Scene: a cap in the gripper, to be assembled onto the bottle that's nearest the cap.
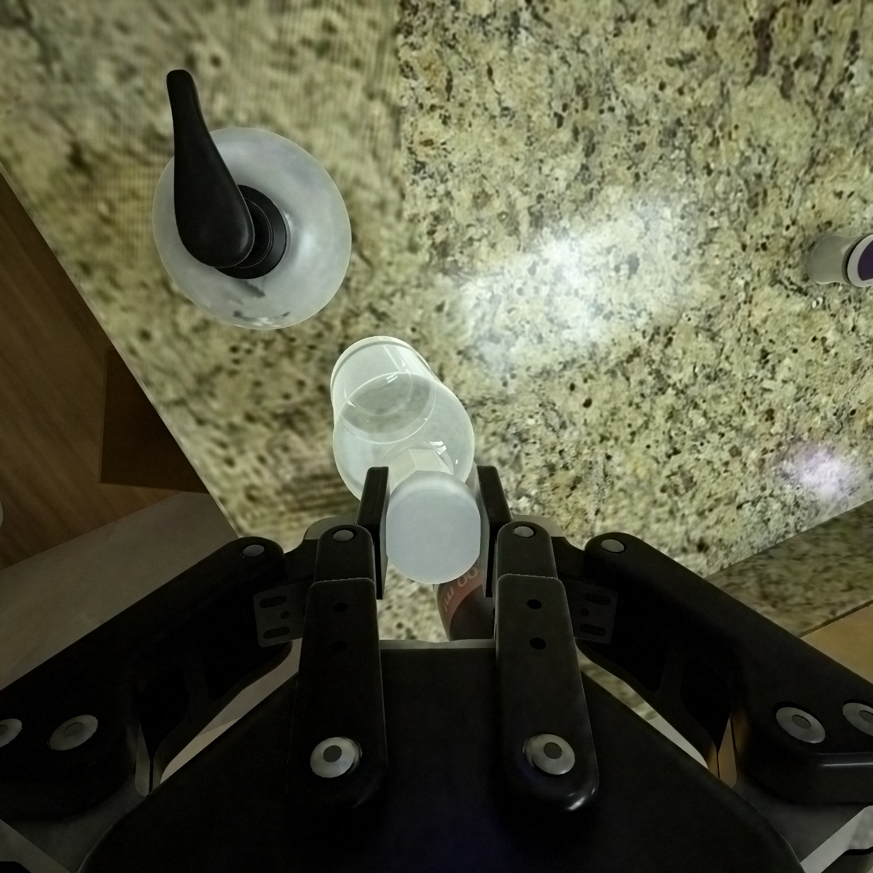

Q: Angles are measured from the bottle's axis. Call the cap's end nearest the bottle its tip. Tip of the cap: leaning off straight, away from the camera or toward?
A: Away
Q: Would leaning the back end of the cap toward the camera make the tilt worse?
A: Yes
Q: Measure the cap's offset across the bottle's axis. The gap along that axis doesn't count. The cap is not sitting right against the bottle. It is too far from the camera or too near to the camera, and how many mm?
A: Too near to the camera, by 2 mm.
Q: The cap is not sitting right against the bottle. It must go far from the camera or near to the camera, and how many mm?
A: Far from the camera, by 2 mm.
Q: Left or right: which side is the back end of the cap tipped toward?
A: Left
